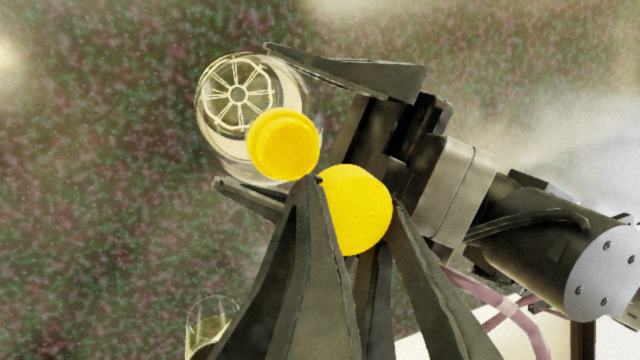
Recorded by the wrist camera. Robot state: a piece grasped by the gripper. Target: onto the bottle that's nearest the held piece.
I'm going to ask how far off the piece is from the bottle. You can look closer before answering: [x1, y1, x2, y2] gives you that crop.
[220, 60, 430, 270]
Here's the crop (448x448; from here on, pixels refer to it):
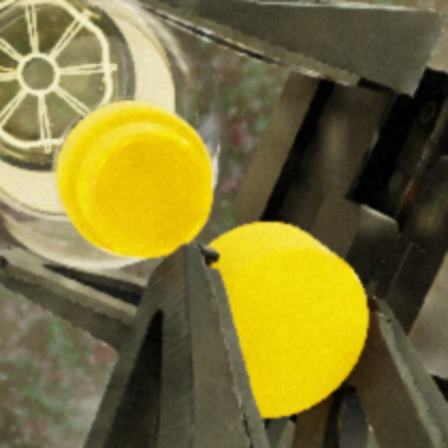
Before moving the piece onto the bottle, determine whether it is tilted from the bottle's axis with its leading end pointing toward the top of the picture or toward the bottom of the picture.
Up
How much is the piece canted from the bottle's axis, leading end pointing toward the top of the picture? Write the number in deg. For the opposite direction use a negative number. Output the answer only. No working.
4
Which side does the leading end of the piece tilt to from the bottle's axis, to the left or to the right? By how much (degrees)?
Left, 5 deg
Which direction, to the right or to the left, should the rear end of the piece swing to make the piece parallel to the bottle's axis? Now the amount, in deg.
Left, 5 deg
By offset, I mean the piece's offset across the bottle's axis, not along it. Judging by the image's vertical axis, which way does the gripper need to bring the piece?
Up
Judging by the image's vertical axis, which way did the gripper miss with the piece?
Down
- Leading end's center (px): (256, 305)
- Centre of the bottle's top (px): (151, 196)
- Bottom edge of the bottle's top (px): (152, 259)
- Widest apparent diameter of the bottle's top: 131 px
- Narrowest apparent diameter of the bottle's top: 123 px
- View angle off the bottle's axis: 17 deg
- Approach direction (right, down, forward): [-0.27, -0.28, 0.92]
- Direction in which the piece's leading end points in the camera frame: [-0.35, -0.34, 0.88]
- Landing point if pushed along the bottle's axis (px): (205, 253)
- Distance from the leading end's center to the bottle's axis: 16.3 mm
